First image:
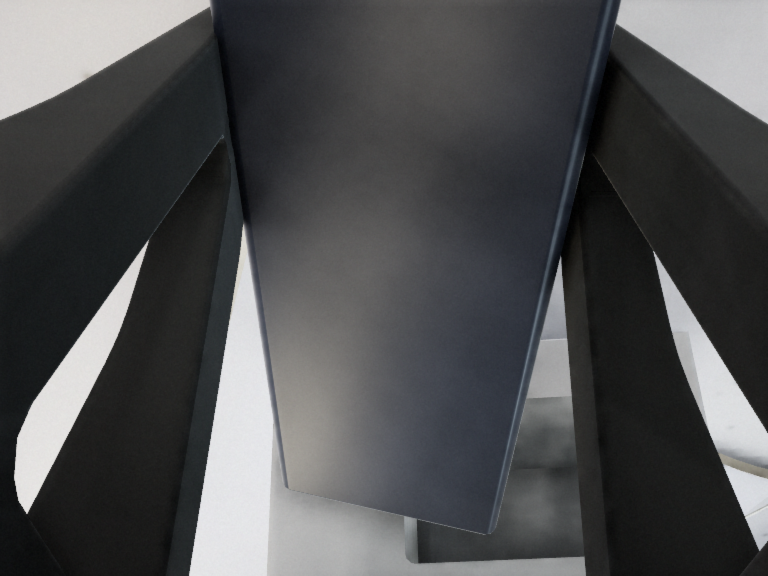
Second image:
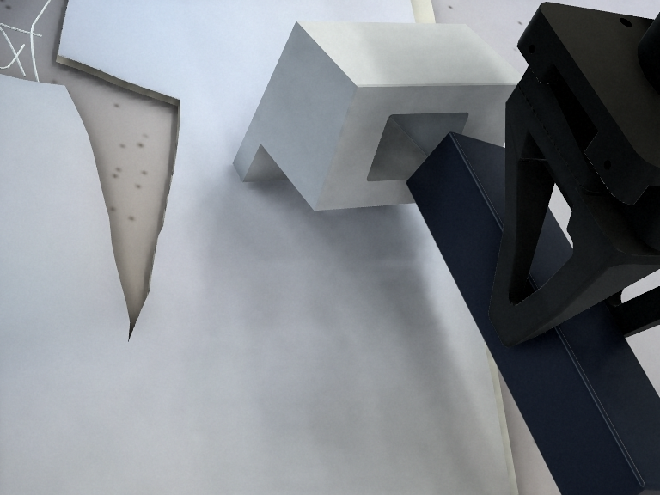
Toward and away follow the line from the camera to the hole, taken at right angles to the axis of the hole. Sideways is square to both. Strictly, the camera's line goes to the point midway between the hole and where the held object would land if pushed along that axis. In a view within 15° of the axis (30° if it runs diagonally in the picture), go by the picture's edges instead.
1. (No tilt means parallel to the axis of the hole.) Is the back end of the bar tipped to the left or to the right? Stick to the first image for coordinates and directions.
right
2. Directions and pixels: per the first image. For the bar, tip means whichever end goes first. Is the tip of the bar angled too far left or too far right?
Too far left
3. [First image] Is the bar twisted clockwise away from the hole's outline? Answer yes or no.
Yes
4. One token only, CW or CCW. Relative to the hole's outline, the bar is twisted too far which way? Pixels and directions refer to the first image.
CW
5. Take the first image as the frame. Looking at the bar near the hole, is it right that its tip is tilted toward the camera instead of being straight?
Yes
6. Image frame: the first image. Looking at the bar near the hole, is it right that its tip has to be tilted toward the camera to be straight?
No
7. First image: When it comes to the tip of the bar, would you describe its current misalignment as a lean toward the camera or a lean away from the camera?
Toward
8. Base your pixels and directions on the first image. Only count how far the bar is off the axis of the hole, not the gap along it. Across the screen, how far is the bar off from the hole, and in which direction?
17 mm to the left
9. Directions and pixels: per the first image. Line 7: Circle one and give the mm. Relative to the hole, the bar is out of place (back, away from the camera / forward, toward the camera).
Back, away from the camera, 5 mm
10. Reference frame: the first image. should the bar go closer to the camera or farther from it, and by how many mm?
closer to the camera, 5 mm
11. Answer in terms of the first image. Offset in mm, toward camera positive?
-5 mm
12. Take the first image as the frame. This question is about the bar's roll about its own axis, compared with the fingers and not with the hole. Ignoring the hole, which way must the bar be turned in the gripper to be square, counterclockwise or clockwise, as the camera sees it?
It must be turned counterclockwise in the gripper.
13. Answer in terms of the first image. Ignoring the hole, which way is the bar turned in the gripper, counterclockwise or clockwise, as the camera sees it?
It's turned clockwise in the gripper.
